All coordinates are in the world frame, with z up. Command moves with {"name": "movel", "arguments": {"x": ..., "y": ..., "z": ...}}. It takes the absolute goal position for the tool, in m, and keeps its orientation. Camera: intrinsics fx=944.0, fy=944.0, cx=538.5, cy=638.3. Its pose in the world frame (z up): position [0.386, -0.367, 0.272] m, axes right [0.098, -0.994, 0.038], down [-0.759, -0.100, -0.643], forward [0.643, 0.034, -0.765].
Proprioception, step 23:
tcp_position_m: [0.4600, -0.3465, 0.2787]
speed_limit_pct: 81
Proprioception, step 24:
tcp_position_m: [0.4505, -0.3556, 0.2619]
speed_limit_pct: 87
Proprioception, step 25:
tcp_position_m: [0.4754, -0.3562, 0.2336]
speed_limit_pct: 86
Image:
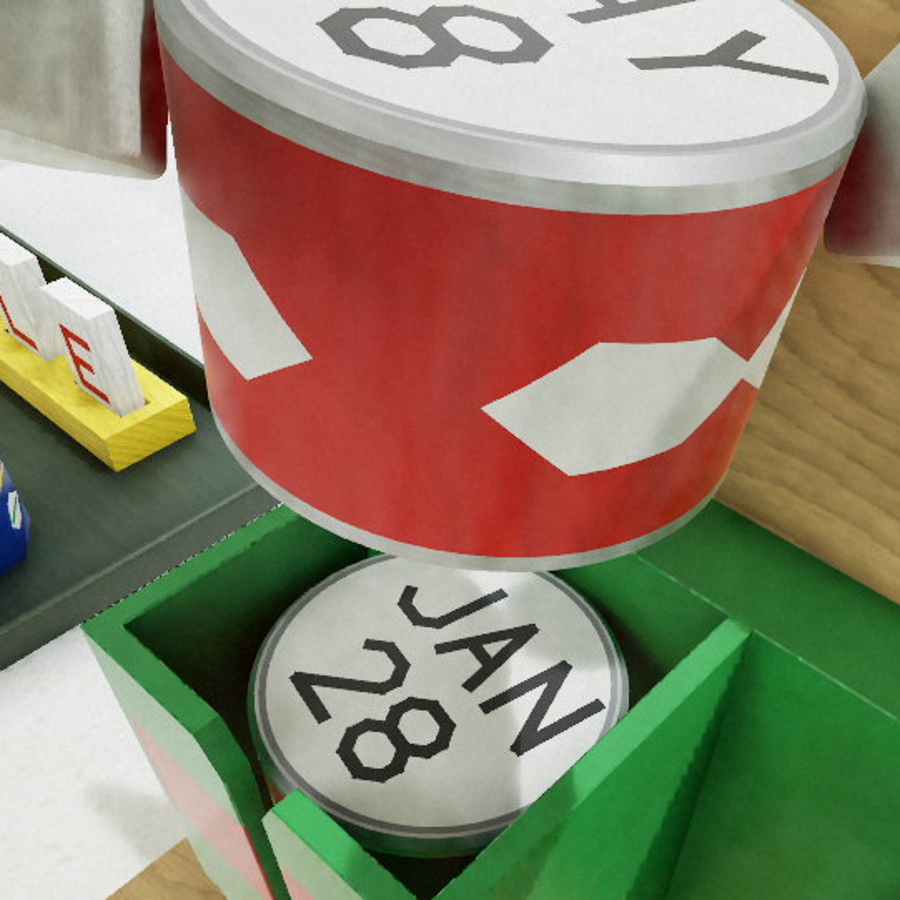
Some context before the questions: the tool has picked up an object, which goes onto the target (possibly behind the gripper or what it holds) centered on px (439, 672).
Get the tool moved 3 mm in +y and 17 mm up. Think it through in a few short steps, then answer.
Now at [0.4754, -0.3562, 0.2336]
Move by [0.0000, 0.0030, 0.0170]
x: 0.4754 + 0.0000 = 0.4754
y: -0.3562 + 0.0030 = -0.3532
z: 0.2336 + 0.0170 = 0.2506
Final answer: {"name": "movel", "arguments": {"x": 0.4754, "y": -0.3532, "z": 0.2506}}

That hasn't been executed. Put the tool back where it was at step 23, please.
{"name": "movel", "arguments": {"x": 0.4600, "y": -0.3465, "z": 0.2787}}
